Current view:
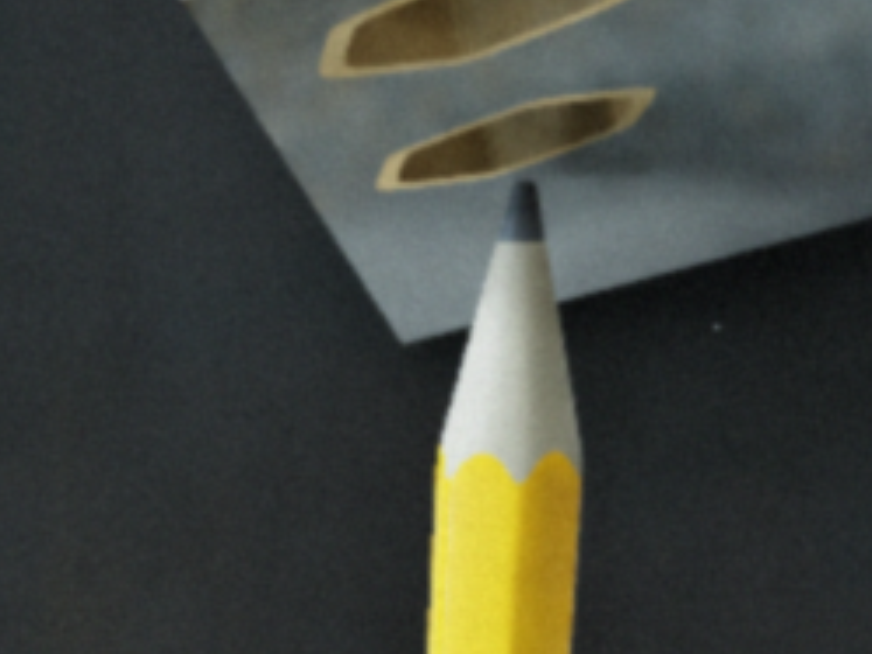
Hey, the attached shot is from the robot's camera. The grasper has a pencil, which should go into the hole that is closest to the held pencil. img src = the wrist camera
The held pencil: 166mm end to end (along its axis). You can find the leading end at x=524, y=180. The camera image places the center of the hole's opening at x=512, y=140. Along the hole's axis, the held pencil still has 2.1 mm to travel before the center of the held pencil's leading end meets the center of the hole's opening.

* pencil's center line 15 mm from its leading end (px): x=508, y=474
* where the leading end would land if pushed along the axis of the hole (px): x=516, y=139
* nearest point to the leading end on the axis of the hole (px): x=520, y=181
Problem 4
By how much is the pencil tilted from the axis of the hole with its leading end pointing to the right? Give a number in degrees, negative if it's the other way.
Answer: 15.0
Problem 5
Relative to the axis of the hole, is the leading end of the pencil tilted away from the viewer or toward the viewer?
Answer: toward
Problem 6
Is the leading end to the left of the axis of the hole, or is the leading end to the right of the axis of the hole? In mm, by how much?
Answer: 0 mm
